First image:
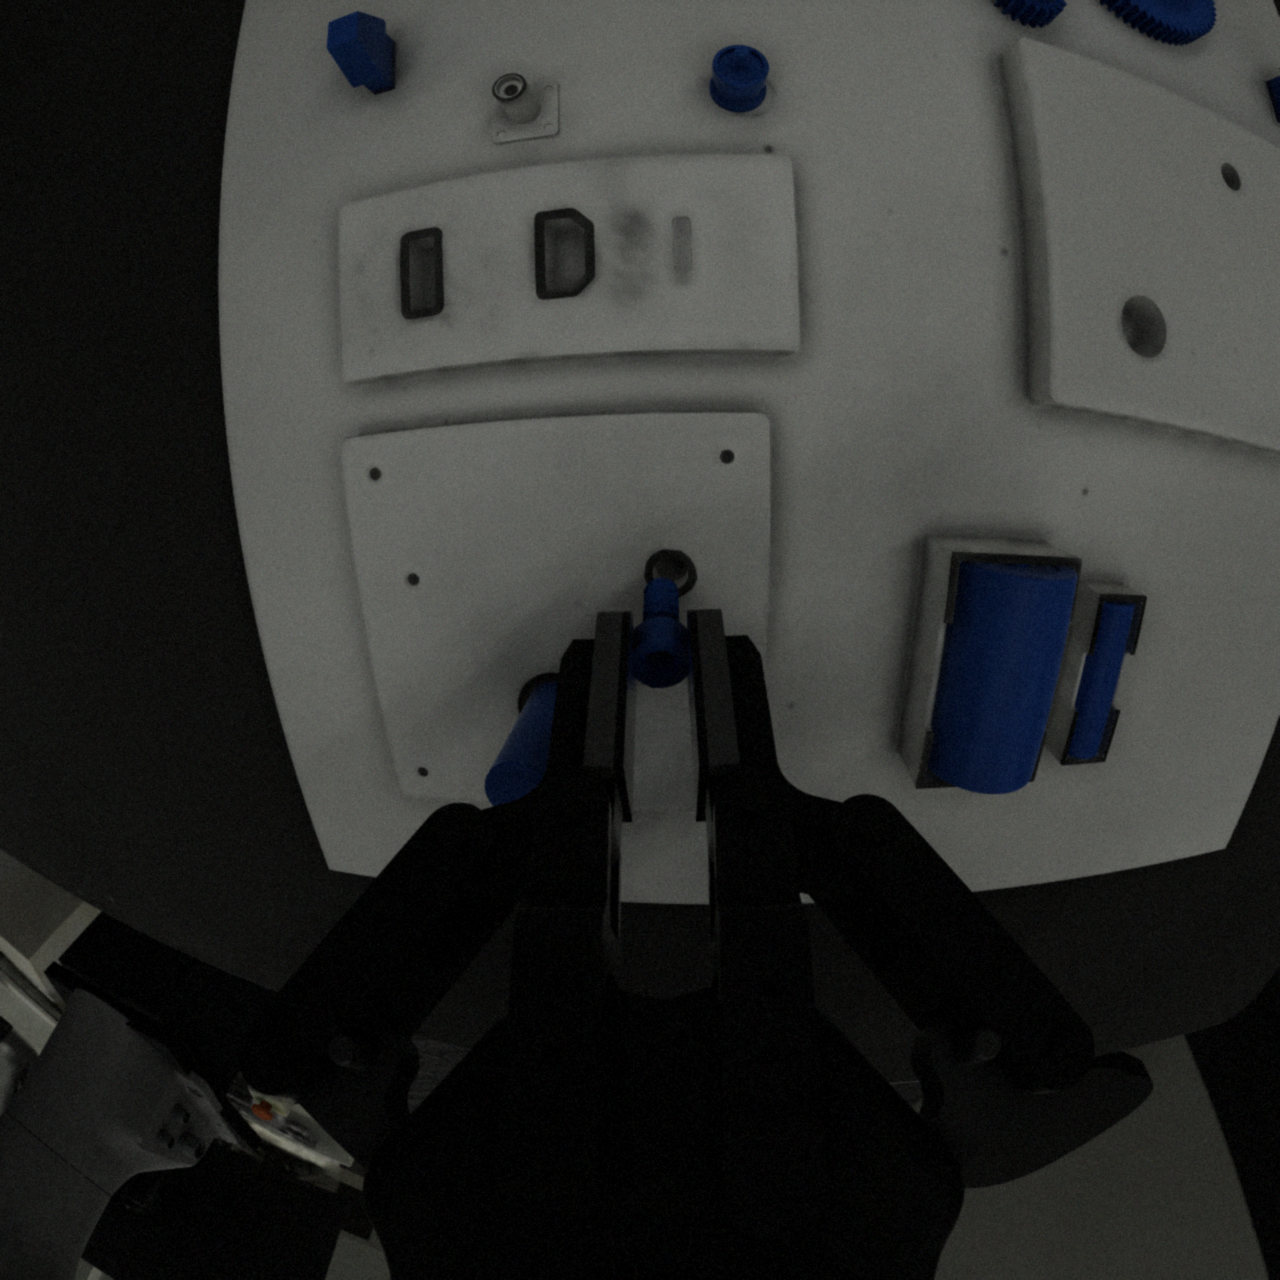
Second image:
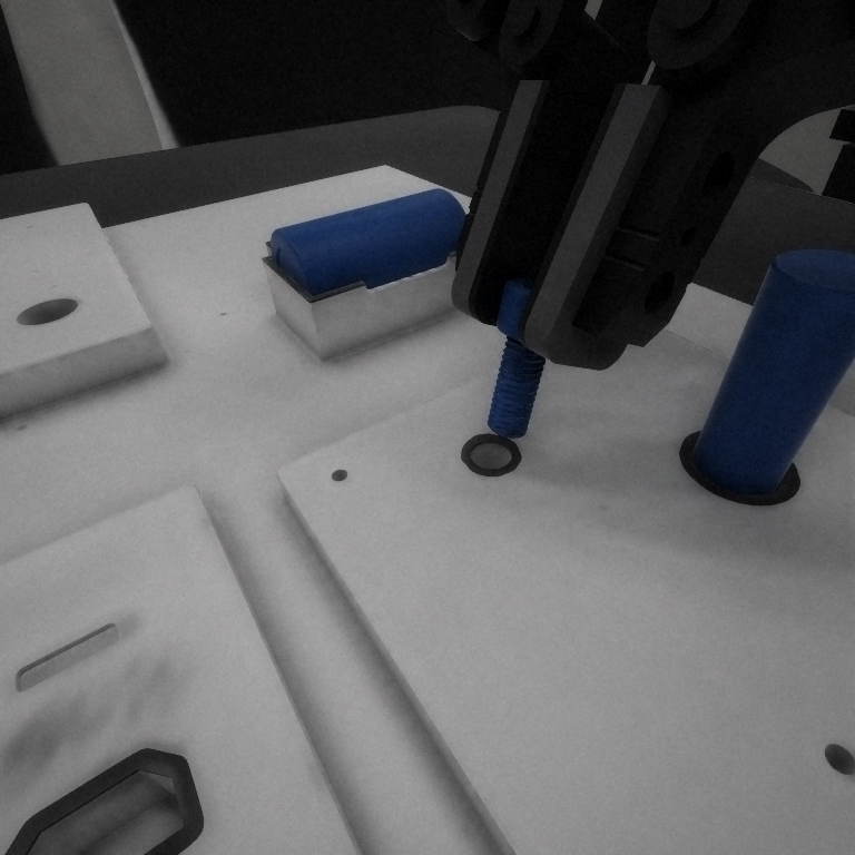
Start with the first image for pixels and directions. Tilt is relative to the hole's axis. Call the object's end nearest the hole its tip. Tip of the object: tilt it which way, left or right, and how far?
6° to the right
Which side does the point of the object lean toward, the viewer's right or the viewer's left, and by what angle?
The viewer's left, 6°
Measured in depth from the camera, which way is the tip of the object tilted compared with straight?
Toward the camera
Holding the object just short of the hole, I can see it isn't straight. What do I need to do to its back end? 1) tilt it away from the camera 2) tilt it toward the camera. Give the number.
2
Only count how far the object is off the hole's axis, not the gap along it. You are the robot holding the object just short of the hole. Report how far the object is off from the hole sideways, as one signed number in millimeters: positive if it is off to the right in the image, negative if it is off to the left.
-1.5 mm
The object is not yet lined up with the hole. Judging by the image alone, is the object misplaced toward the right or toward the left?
Toward the left
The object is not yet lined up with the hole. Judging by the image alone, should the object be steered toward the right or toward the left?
Toward the right
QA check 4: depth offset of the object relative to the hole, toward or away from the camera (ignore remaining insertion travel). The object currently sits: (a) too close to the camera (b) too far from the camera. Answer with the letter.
b
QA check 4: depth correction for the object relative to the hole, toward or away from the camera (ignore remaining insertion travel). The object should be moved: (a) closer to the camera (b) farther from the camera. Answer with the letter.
a
